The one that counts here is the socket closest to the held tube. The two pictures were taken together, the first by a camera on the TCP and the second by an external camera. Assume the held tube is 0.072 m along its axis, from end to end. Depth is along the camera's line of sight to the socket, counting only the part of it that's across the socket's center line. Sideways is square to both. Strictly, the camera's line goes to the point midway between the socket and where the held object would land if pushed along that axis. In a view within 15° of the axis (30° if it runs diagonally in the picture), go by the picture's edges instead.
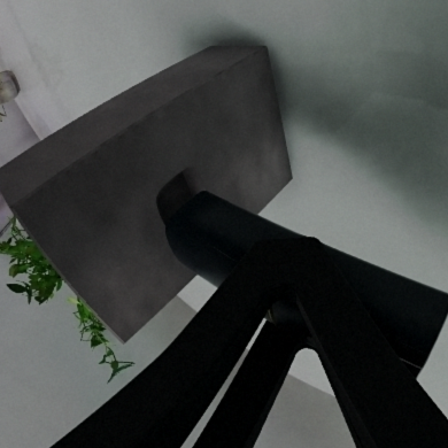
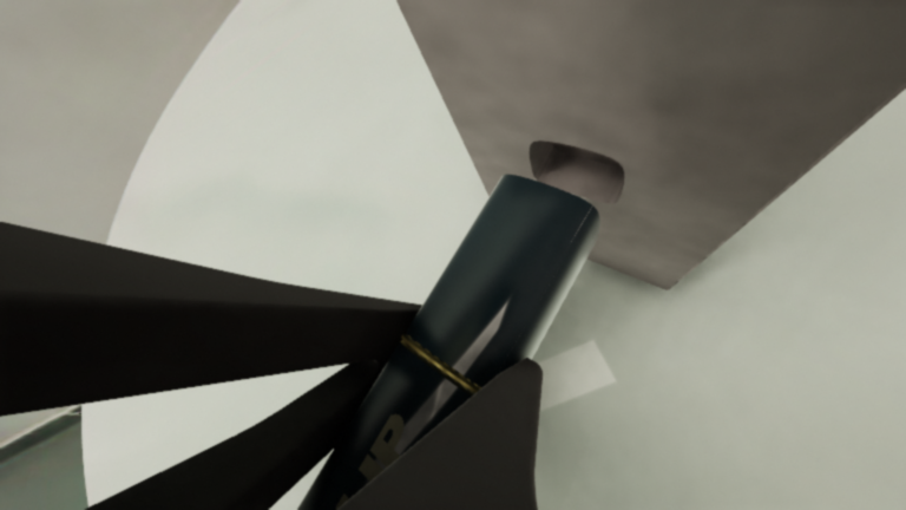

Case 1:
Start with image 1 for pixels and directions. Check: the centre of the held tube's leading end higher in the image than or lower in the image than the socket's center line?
Lower
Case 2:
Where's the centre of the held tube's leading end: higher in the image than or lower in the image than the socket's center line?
Lower
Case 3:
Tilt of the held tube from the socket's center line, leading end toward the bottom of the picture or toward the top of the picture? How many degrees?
Up, 2°
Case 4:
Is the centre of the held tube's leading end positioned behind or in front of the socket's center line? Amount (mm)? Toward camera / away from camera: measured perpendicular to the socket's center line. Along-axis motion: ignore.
In front, 4 mm
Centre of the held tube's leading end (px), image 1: x=193, y=229
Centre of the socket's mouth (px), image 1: x=184, y=203
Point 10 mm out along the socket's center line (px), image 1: x=204, y=213
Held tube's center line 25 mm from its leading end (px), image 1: x=257, y=266
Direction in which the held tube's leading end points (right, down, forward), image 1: [-0.76, -0.23, 0.61]
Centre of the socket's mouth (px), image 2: x=573, y=172
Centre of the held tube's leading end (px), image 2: x=549, y=207
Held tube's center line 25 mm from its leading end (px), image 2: x=487, y=312
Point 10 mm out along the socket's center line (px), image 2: x=554, y=209
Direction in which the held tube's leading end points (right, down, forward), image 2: [0.52, -0.84, 0.14]
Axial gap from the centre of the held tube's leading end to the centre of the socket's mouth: 13 mm
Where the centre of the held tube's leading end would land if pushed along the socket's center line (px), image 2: x=576, y=154
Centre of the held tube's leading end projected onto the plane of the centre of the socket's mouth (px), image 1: x=167, y=215
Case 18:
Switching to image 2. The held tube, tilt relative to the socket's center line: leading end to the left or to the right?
Right
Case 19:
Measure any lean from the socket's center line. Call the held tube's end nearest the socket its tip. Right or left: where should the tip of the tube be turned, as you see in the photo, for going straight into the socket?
left
